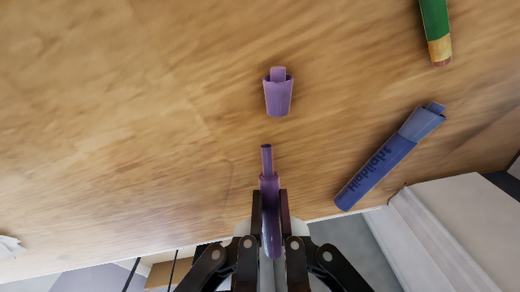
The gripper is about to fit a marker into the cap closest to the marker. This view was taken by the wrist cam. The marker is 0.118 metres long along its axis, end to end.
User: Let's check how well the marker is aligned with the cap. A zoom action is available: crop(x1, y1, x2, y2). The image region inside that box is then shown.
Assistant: crop(200, 80, 310, 190)
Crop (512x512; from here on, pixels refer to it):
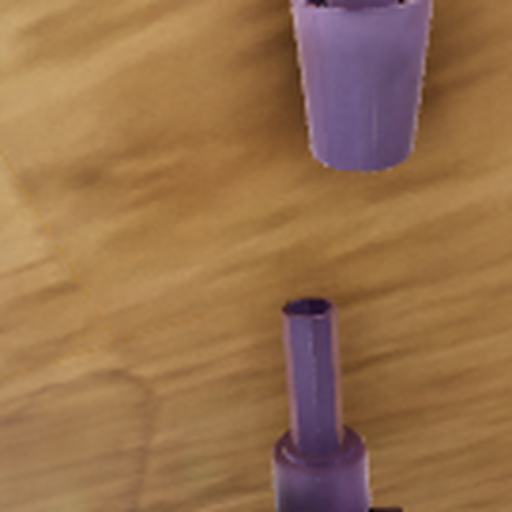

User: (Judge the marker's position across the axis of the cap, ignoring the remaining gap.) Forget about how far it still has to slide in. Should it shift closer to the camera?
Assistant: No

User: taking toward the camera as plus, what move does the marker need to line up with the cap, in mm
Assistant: -5.5 mm

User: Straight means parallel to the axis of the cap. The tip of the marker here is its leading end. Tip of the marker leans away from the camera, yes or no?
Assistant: Yes

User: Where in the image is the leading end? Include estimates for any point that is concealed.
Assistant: (309, 307)

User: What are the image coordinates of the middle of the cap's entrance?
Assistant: (362, 148)

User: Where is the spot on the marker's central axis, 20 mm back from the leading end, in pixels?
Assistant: (316, 414)

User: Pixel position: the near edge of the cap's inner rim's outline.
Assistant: (364, 170)

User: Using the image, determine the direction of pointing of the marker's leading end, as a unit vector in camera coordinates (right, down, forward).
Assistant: [-0.08, -0.91, -0.41]

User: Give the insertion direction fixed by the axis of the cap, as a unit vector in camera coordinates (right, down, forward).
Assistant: [-0.07, -0.79, -0.61]

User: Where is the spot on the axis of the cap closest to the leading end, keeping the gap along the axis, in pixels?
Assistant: (362, 285)

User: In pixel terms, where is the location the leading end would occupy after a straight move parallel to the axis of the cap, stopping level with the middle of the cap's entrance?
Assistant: (301, 168)
